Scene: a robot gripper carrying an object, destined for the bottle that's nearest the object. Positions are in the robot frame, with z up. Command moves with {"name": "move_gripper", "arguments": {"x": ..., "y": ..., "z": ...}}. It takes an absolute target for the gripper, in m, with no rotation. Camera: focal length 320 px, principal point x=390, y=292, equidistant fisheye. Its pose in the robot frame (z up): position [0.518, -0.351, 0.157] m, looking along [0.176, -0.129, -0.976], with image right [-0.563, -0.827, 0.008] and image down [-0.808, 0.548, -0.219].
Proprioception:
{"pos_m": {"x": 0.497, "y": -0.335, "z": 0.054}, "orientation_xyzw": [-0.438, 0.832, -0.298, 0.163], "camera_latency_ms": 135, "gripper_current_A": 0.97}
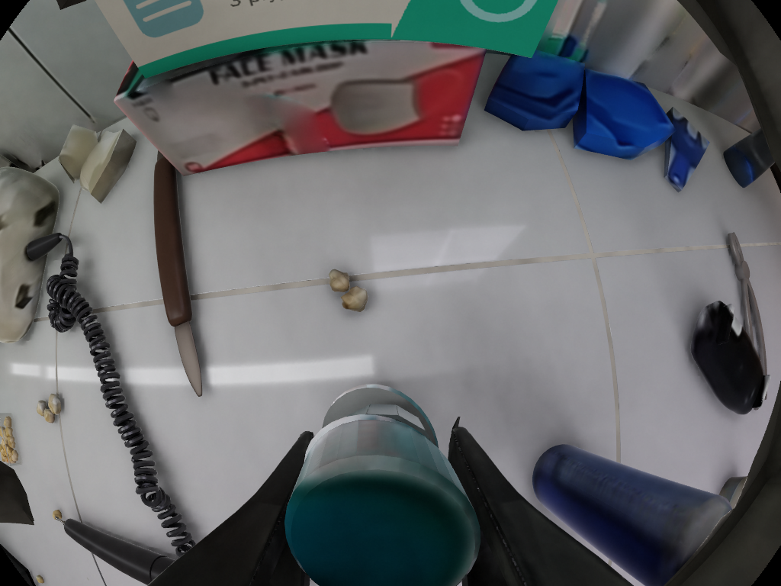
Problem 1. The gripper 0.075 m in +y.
{"name": "move_gripper", "arguments": {"x": 0.497, "y": -0.260, "z": 0.054}}
